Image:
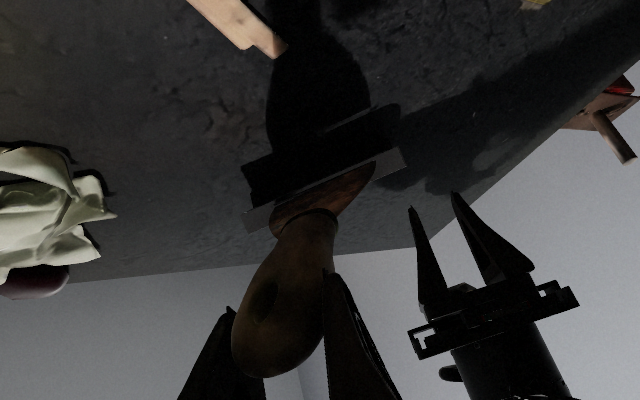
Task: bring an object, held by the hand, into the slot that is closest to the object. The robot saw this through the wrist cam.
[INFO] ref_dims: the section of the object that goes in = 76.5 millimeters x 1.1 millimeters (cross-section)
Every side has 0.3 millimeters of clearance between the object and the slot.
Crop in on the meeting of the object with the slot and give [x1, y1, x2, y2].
[140, 20, 500, 380]
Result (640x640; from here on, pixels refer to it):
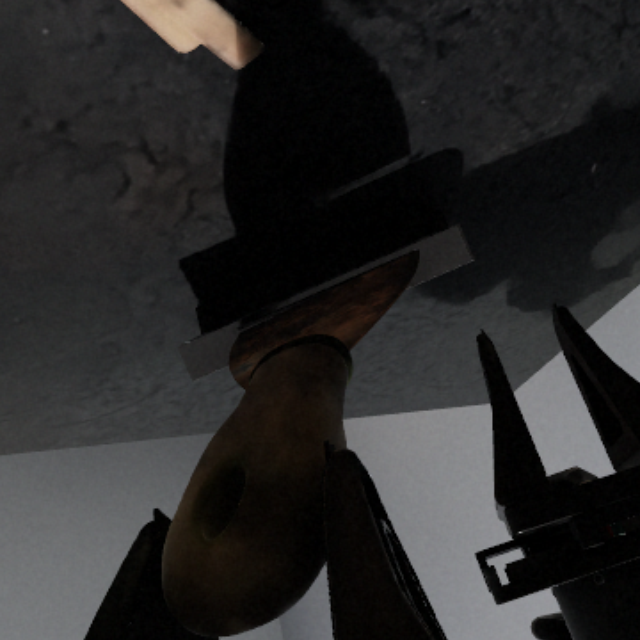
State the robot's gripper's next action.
Swing the object's tail end 9° toward the top of the picture, pivoting on its leading end. Twist it 2° clockwise, as seen from its tail end. Move the object 0.1 cm left. Then guide it straight in.
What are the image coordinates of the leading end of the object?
(327, 292)
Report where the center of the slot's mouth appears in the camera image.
(326, 290)
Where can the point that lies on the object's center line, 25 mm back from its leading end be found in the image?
(323, 308)
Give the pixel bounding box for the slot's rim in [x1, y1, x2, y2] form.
[236, 251, 418, 327]
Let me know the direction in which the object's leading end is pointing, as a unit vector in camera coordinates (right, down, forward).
[0.07, -0.26, 0.96]
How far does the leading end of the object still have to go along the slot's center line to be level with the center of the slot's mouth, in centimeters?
Can't tell exactly when looking along the axis: roughly 0 to 2.7 cm. A side view would help.
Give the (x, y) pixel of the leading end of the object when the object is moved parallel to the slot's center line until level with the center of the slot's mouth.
(328, 291)
